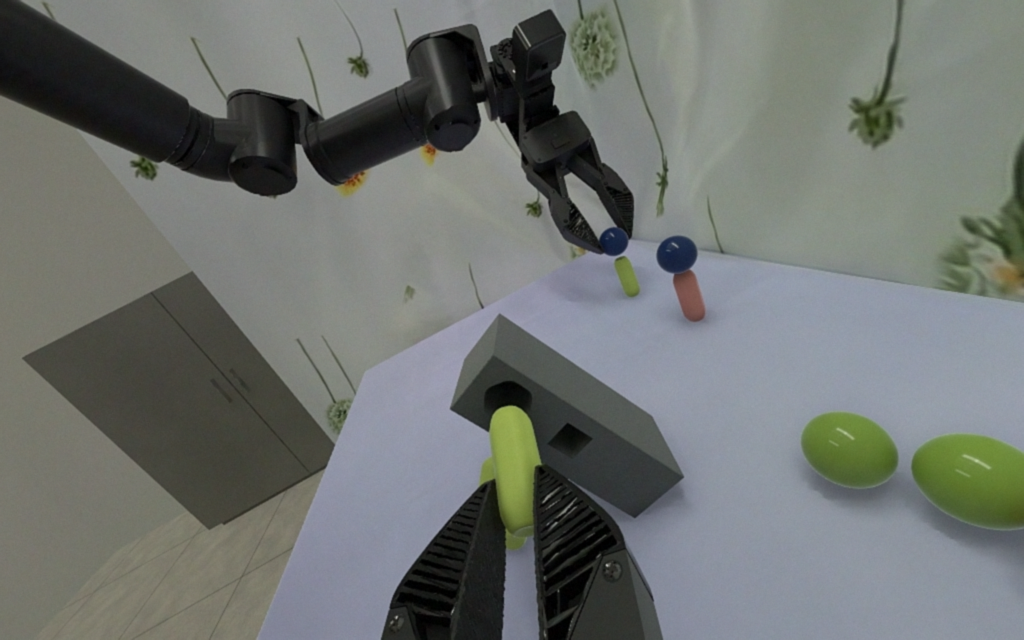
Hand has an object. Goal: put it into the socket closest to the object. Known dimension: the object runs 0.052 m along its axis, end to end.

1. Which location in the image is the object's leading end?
(507, 413)
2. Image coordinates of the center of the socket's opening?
(507, 402)
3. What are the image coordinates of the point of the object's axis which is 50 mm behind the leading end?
(527, 524)
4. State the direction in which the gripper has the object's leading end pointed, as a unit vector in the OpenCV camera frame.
[-0.16, -0.67, 0.72]
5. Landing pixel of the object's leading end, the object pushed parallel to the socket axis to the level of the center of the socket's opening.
(508, 402)
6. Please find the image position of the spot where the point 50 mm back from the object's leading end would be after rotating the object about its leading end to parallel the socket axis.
(502, 499)
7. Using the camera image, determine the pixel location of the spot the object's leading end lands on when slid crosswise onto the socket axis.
(507, 413)
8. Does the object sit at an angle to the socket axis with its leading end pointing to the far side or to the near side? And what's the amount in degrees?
Near side, 20 deg
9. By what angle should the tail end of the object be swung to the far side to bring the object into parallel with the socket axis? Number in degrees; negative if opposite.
-20
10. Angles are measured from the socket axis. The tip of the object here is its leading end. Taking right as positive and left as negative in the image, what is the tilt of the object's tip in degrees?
-12°
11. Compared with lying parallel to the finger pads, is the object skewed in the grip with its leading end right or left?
Left
